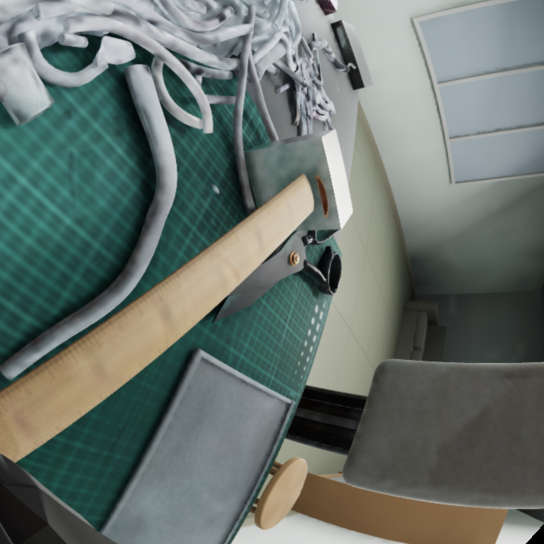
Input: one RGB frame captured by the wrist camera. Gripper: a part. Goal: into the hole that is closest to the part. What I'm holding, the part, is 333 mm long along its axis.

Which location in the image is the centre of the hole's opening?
[323, 196]
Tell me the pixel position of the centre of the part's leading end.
[309, 192]
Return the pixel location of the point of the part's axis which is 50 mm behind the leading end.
[273, 225]
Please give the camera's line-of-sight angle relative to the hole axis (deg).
28 degrees
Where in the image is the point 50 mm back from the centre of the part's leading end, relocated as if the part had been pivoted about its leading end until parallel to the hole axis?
[276, 222]
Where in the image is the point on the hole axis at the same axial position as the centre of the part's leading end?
[314, 206]
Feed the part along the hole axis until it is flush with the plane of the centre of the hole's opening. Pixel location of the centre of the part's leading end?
[318, 183]
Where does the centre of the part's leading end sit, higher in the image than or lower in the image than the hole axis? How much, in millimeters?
higher, 8.6 mm
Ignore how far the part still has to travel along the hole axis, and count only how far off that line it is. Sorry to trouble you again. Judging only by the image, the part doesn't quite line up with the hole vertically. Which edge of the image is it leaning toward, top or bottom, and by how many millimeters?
Top, 8.6 mm
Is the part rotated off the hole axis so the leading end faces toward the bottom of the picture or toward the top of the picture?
up
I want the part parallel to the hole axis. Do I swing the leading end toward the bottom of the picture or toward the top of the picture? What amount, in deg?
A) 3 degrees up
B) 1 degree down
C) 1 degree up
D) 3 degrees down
D
